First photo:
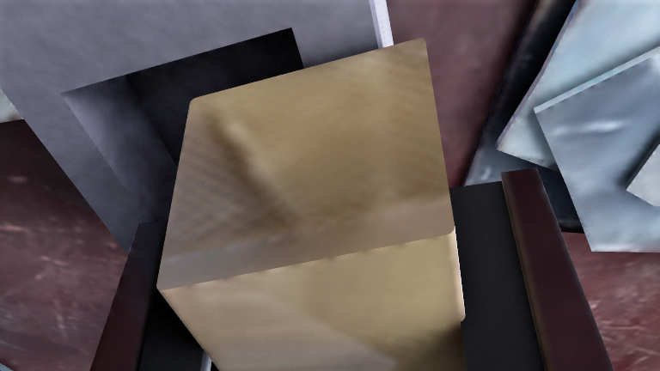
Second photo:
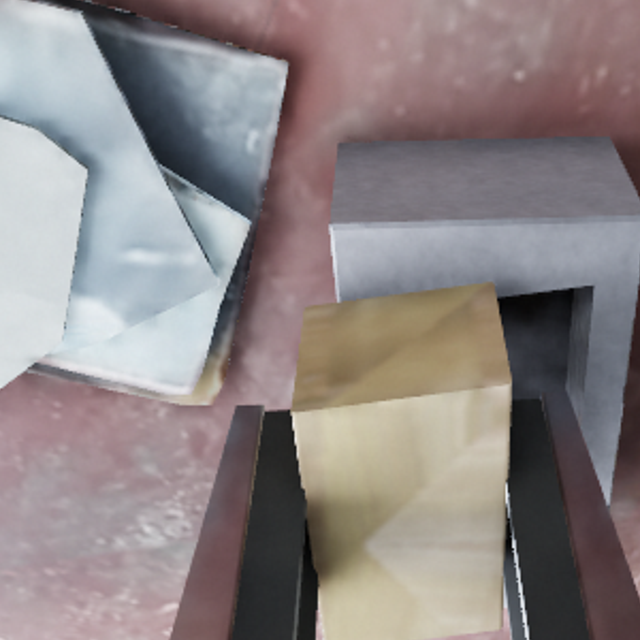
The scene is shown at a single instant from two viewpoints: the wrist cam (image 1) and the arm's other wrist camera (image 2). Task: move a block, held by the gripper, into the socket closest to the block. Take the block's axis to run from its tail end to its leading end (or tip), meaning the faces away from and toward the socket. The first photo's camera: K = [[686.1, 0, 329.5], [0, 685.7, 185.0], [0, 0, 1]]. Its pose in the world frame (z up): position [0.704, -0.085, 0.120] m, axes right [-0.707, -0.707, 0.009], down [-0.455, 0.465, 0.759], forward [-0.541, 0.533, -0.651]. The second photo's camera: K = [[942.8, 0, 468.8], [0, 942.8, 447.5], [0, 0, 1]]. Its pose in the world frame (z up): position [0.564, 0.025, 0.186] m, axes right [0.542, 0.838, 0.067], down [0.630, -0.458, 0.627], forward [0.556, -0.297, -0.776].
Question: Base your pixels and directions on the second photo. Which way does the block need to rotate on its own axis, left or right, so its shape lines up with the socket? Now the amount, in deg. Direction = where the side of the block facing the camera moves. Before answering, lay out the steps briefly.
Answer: Across its leading end, its midline runs from (318, 423) to (490, 416)
Matched to the socket, that would run from (318, 423) to (490, 416)
So it's rolled about 0°
So: 0 degrees
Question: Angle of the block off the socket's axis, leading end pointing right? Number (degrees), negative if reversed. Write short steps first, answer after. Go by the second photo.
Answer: Leading end at (405, 420)
20 mm back along its center line: (407, 496)
If it were straight, that would be at (406, 496)
The difference has a component of 0.2 px right
At about 6.33 px/mm, that's 0.2 / 6.33 = 0.0 mm
Its tail end leans asin(0.0 / 20) = 0° that way
So: 0
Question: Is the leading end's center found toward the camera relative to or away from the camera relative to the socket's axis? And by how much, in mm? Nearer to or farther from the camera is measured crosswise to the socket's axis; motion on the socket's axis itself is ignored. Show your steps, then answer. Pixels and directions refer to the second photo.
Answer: The second photo: leading end at (405, 420), socket at (494, 424)
The first photo: leading end at (342, 197), socket at (235, 192)
Let g be the gap along the axis, d the offset away from the second photo's camera, and s the offset to the right in the second photo
s ≈ -15.6 mm
In the second photo it looks -2.9 mm out along the axis: 0.61 g + 0.79 d + 0.06 s = -2.9
In the first photo it looks -1.0 mm out along the axis: 0.77 g - 0.58 d + 0.27 s = -1.0
Solving: g = 1.5 mm, d = -3.6 mm
So: Toward, 3.6 mm
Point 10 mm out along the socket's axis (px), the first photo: (230, 247)
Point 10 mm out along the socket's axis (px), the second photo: (499, 459)
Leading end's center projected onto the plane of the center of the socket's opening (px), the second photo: (405, 415)
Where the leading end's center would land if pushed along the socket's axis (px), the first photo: (342, 189)
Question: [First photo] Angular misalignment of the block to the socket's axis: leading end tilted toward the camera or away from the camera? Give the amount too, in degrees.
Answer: 0 degrees
